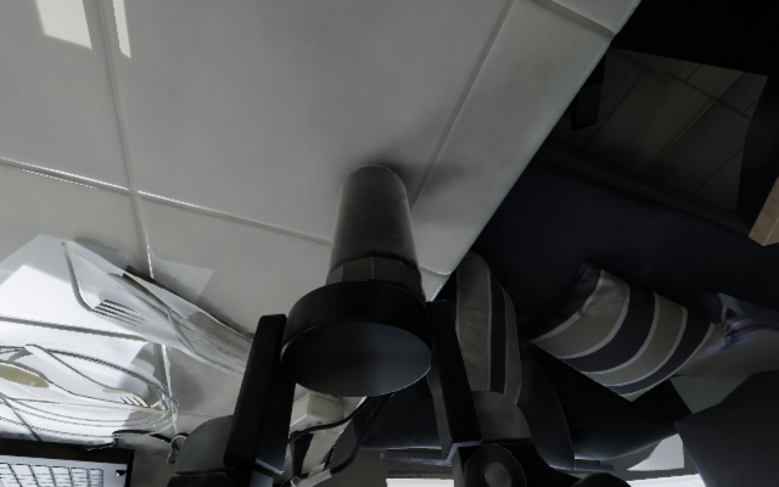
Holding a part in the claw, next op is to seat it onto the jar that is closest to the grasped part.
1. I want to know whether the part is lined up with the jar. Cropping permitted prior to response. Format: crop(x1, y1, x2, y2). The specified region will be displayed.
crop(260, 180, 520, 440)
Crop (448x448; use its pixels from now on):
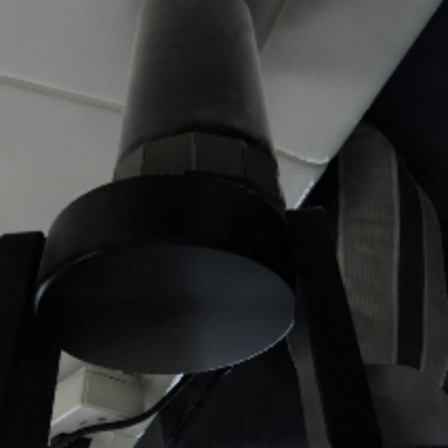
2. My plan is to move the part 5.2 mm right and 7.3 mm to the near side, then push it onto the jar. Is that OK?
No. That move goes the wrong way. Shift the part 5.2 mm right and 7.3 mm to the far side. Then push it straight on.
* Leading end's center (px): (170, 253)
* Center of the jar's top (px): (197, 235)
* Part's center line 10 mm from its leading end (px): (170, 303)
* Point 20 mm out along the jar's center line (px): (198, 325)
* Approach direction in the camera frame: [-0.05, -0.63, 0.77]
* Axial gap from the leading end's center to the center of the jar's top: 9.7 mm
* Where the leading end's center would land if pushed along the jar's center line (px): (172, 213)
